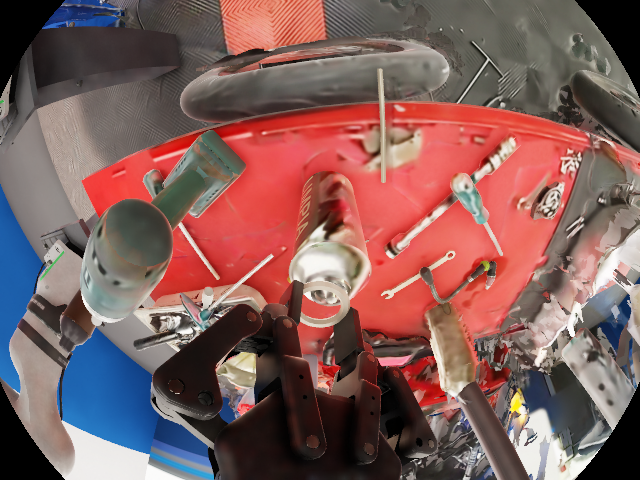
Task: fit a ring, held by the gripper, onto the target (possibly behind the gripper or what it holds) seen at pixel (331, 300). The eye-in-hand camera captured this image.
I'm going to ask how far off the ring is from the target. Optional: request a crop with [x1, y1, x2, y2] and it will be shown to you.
[280, 250, 380, 350]
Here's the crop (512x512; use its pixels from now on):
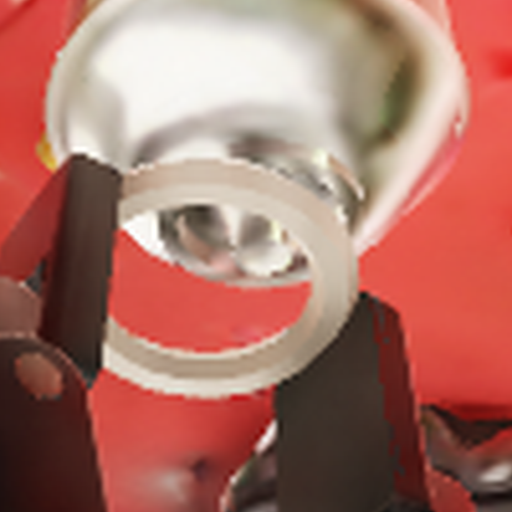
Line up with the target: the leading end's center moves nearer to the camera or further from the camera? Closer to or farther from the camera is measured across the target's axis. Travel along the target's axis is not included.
further
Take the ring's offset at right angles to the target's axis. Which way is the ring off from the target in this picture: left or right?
left
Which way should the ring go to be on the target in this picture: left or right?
right
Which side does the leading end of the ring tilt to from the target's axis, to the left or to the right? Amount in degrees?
0 deg
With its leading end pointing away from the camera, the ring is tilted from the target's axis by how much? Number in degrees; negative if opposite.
+11
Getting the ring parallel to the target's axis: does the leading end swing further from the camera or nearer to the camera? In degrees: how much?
nearer, 11 deg
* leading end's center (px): x=203, y=270
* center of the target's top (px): x=262, y=256
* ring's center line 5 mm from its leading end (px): x=203, y=295
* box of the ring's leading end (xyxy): [56, 151, 353, 372]
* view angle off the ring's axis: 42 deg
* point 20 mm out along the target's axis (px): x=265, y=376
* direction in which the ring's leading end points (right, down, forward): [0.02, -0.45, 0.89]
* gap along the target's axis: 6 mm
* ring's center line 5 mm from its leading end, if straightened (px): x=203, y=300
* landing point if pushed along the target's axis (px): x=204, y=237
